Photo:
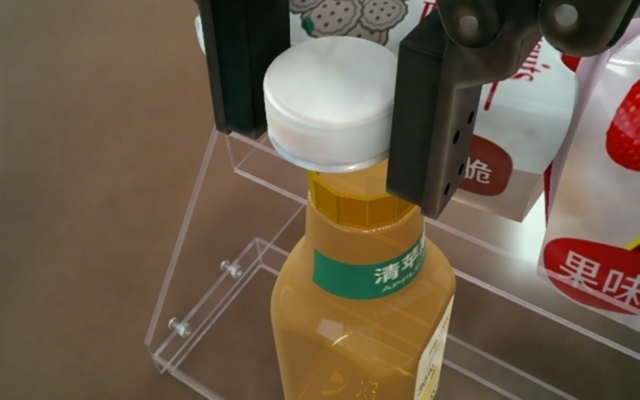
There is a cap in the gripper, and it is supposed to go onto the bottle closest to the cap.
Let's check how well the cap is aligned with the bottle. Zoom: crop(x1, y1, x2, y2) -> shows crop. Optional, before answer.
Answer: crop(180, 10, 450, 280)
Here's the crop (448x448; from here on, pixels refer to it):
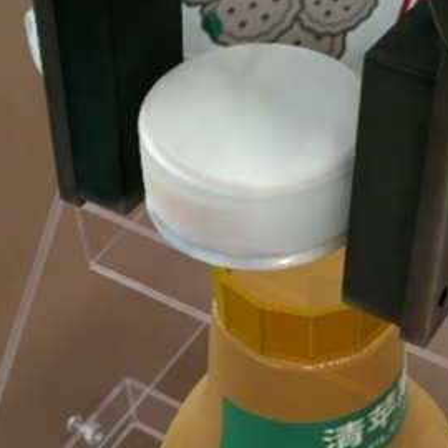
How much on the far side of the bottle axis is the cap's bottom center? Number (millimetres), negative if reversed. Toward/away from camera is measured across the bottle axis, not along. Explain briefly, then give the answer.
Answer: Bottom at (260, 190), bottle at (306, 244)
Gap along the axis ≈ 8.4 mm
Pushed straight on, it lands at (262, 226)
Its miss has a component of 18.8 px further from the camera
Scale that way ≈ 4.04 px/mm
Offset = 18.8 / 4.04 = 4.7 mm
=> +4.7
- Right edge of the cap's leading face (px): (376, 188)
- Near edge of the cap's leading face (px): (260, 272)
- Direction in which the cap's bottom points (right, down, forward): [0.04, 0.67, 0.74]
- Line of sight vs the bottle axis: 45 degrees
